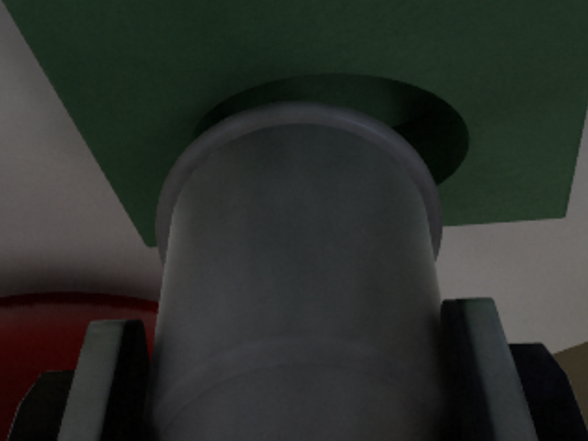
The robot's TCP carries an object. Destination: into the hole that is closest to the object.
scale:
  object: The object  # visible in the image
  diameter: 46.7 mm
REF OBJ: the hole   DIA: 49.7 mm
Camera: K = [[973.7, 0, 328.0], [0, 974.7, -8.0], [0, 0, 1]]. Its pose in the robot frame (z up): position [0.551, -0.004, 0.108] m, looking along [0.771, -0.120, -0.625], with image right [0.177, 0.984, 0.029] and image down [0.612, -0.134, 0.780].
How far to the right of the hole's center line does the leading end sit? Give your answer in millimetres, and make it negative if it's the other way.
-5.5

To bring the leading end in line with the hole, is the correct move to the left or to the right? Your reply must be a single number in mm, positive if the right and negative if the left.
5.5

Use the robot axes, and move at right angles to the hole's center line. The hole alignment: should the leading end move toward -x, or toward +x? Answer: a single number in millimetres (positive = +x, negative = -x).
5.1

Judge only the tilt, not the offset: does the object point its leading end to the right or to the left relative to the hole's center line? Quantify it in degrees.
left, 1°

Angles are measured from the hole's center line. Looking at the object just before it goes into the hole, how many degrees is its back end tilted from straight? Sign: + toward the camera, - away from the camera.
+30°

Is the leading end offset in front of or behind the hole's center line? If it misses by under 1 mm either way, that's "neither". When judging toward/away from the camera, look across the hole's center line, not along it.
in front

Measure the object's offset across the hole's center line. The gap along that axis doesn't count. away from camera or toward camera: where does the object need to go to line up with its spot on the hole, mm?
away from camera, 4.2 mm

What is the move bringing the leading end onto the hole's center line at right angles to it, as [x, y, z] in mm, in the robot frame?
[5.1, 4.6, 0.0]

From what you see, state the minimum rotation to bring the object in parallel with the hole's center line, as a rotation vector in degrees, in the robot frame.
[6, 30, 0]

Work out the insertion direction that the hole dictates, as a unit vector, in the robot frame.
[0.00, 0.00, -1.00]
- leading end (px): (299, 221)
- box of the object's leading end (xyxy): [159, 96, 439, 333]
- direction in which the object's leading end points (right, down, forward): [-0.03, -0.36, 0.93]
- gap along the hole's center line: 15.3 mm
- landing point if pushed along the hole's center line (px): (298, 140)
